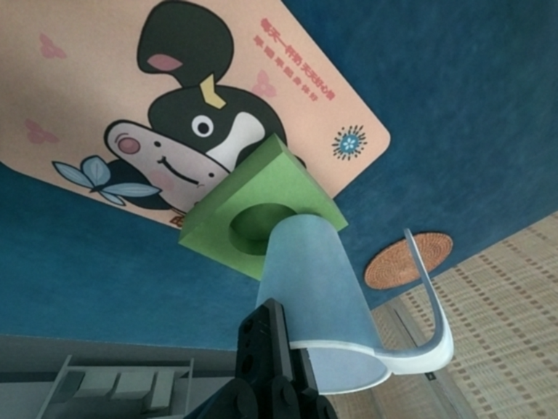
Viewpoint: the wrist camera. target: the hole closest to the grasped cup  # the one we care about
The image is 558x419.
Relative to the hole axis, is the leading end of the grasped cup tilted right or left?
Right

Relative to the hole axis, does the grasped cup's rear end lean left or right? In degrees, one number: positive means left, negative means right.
11

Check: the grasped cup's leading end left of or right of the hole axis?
Right

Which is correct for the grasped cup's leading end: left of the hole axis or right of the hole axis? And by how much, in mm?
Right, 31.7 mm

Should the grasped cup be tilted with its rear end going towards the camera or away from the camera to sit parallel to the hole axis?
Away

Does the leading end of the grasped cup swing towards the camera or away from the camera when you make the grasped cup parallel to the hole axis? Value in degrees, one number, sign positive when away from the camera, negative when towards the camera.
-6

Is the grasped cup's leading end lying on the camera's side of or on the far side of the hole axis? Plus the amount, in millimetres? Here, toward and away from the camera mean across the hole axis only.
Far side, 14.3 mm

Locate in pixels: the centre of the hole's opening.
(265, 232)

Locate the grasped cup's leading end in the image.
(303, 238)

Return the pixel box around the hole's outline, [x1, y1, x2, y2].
[227, 202, 301, 255]

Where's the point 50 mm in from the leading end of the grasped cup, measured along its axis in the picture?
(307, 286)

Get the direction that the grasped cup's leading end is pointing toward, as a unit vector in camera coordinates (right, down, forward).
[0.03, -0.59, 0.81]

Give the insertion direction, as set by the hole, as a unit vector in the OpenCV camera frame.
[-0.18, -0.63, 0.75]

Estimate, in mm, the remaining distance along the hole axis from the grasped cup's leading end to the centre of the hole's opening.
7.1 mm

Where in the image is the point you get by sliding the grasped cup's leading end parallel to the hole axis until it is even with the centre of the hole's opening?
(301, 233)

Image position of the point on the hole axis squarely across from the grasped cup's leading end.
(266, 237)
